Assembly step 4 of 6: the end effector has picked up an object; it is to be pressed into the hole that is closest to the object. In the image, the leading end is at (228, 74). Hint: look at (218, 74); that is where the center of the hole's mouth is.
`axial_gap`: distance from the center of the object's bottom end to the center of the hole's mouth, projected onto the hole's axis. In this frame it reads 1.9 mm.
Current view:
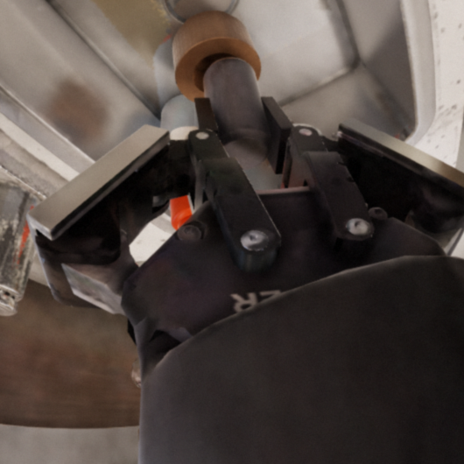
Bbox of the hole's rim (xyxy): [192, 53, 244, 94]
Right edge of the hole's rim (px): (244, 67)
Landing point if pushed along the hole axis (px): (227, 72)

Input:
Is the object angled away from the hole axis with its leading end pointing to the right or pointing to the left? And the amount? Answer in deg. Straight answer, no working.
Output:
4 degrees right

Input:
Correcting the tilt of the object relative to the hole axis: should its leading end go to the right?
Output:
No

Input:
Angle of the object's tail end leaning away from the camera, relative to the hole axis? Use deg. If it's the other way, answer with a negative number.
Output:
0

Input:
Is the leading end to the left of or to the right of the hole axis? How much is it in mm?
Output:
5 mm right

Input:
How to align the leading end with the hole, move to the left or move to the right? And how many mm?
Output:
5 mm left
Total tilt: 4 degrees
